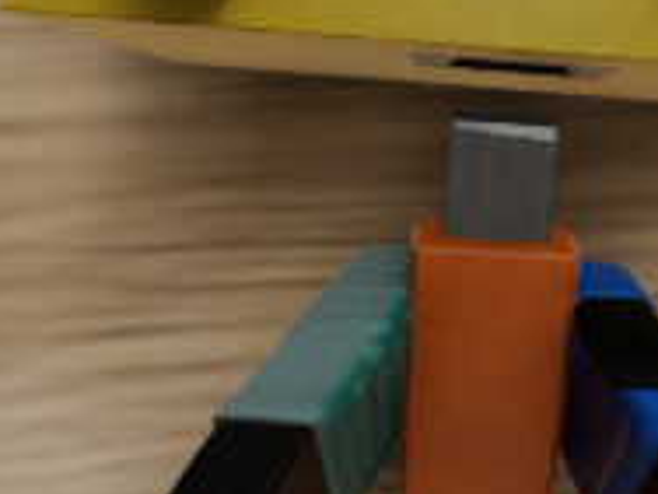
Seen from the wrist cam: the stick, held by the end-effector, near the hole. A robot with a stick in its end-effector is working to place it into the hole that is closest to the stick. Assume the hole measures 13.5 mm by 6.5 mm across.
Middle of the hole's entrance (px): (510, 67)
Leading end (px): (504, 118)
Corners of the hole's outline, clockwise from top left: (450, 58), (575, 68), (565, 75), (450, 66)
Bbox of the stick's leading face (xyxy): [449, 109, 561, 127]
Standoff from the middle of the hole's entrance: 6 mm
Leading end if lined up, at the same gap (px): (506, 119)
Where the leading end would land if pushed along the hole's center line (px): (509, 62)
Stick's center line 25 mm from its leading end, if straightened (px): (489, 334)
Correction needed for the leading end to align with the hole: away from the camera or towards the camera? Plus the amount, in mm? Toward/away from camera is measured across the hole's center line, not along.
Unclear from this view: probably between 7 mm towards and 8 mm away. A closer look or another angle would help.
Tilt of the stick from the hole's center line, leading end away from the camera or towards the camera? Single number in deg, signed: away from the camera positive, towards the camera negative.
-14
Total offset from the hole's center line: 4 mm
